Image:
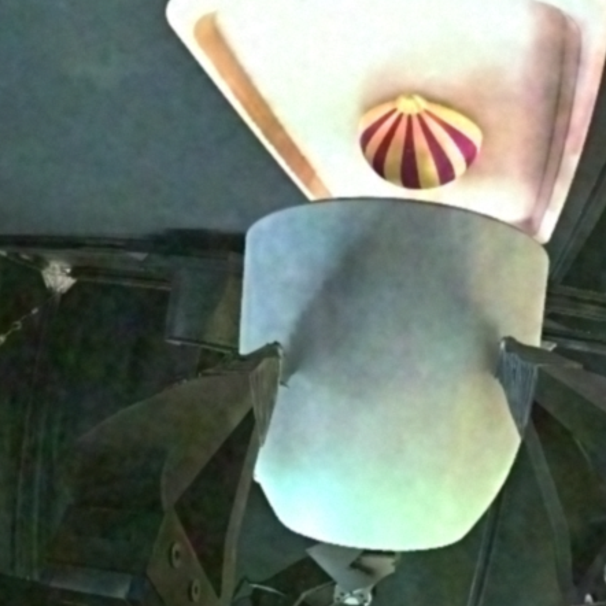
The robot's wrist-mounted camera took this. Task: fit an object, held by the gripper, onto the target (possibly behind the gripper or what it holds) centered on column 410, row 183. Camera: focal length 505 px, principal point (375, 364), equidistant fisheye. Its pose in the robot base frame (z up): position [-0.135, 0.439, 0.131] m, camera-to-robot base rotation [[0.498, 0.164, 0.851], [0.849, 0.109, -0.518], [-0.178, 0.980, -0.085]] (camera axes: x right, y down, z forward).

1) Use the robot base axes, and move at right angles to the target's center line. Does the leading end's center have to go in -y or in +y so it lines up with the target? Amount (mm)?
-y, 1 mm
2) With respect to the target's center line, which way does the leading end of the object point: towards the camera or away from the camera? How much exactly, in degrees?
0°
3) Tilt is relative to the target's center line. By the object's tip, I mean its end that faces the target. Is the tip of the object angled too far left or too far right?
Too far left
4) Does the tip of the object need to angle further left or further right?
Further right
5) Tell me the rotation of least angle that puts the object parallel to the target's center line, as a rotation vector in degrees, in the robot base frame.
[5, -2, 0]
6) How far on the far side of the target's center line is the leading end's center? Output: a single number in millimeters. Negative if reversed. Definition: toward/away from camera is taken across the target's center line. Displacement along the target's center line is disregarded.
-2
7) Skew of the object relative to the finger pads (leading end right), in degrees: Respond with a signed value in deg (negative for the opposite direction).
6
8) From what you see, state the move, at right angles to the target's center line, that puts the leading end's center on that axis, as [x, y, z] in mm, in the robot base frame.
[1.7, -0.6, 0.0]
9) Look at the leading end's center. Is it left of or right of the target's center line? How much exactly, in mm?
0 mm
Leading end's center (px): (397, 255)
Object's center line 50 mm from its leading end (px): (386, 374)
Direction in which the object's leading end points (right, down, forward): [0.09, -0.99, 0.09]
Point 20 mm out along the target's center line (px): (403, 224)
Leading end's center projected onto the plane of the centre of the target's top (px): (410, 181)
